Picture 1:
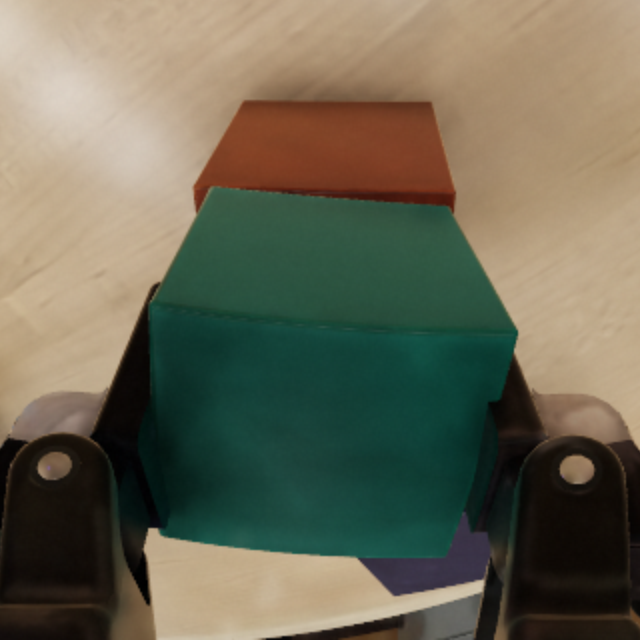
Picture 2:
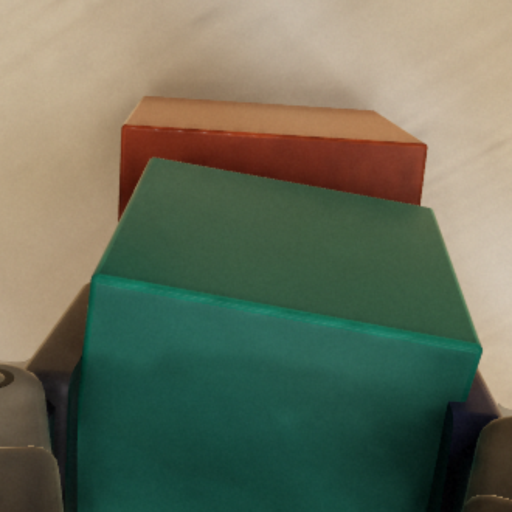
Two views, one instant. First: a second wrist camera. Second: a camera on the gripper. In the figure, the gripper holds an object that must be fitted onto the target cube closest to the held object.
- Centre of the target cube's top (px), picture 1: (323, 297)
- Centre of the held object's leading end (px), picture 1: (319, 302)
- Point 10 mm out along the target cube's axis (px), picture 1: (319, 328)
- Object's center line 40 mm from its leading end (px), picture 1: (316, 438)
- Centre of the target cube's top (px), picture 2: (263, 283)
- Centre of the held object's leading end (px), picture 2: (265, 308)
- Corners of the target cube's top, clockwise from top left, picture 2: (119, 123), (430, 142), (393, 428), (109, 412)
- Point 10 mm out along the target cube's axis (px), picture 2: (266, 301)
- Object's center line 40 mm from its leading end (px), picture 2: (256, 451)
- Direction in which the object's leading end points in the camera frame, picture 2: [0.09, -0.42, 0.90]
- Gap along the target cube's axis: 5.1 mm
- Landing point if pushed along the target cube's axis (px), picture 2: (263, 298)
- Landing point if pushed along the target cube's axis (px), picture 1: (322, 286)

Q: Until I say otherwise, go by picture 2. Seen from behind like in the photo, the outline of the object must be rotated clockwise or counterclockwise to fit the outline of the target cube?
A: counterclockwise

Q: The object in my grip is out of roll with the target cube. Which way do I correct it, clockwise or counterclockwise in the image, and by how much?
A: Counterclockwise, by 6°.

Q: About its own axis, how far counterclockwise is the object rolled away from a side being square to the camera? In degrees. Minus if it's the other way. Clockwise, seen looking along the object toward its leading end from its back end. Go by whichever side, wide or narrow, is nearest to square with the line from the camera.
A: -7

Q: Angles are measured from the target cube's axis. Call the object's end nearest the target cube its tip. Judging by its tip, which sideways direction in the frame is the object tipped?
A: Right

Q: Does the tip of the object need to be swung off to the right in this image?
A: No.

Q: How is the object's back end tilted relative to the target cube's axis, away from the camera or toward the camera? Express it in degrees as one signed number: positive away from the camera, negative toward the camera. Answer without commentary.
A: 7

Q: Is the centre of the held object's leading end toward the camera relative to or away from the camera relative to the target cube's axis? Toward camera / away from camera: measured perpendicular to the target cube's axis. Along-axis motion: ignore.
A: Away

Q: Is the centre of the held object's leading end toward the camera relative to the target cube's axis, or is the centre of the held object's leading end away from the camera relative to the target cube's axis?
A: Away

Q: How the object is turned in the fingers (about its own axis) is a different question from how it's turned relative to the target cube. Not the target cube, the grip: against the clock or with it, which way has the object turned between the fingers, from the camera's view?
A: with

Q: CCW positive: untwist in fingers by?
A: +6°

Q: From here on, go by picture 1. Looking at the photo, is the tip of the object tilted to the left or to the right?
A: To the left.

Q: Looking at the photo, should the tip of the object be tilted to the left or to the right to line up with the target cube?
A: To the right.
